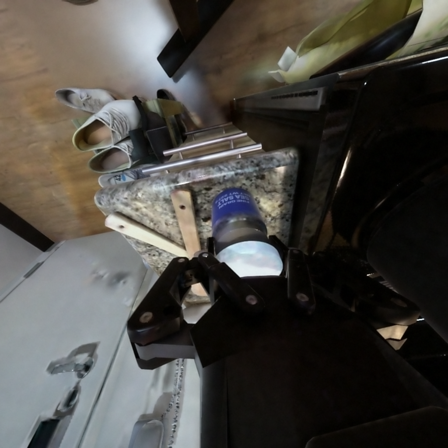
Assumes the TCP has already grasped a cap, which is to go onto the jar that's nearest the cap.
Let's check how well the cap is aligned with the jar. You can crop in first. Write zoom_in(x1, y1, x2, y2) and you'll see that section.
zoom_in(200, 180, 300, 280)
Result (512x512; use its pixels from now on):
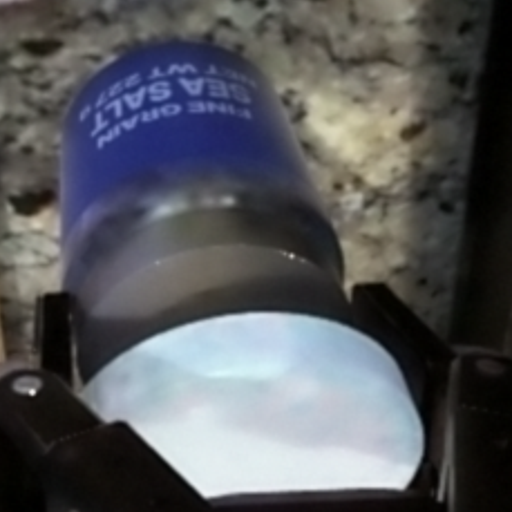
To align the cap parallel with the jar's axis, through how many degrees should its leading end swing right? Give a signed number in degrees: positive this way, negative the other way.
0
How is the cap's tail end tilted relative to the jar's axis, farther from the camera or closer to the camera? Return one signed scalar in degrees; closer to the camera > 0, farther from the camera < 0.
-1
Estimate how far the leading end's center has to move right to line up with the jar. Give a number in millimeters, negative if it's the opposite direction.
-0.4
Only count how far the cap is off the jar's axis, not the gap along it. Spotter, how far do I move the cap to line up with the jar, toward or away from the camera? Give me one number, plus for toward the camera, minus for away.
+3.8 mm
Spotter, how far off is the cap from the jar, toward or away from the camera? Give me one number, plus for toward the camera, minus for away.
-3.8 mm
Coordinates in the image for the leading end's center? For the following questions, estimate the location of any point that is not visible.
[234, 428]
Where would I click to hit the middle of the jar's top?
[215, 352]
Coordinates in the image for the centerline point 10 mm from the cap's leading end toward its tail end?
[244, 474]
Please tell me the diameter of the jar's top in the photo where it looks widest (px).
284 px
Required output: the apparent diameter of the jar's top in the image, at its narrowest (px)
185 px
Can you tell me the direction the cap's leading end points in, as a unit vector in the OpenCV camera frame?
[-0.07, -0.64, 0.76]
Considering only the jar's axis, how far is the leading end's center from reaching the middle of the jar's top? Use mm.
16.2 mm
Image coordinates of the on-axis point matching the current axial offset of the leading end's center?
[229, 417]
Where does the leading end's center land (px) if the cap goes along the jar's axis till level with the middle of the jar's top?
[219, 364]
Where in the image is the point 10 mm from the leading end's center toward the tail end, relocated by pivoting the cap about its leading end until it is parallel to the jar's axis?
[244, 474]
